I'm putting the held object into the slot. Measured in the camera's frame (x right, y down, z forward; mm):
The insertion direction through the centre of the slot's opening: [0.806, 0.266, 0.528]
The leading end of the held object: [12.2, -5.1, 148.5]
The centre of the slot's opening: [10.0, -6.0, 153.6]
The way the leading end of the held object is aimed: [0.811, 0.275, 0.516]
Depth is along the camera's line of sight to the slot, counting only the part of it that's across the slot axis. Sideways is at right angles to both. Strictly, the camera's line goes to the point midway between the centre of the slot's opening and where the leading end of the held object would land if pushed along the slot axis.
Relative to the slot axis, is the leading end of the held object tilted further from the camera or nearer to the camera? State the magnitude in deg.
nearer, 1°
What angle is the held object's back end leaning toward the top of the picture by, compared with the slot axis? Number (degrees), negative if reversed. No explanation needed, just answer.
0
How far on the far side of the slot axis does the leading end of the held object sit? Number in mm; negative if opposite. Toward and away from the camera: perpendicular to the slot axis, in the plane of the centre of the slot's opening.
-5.6
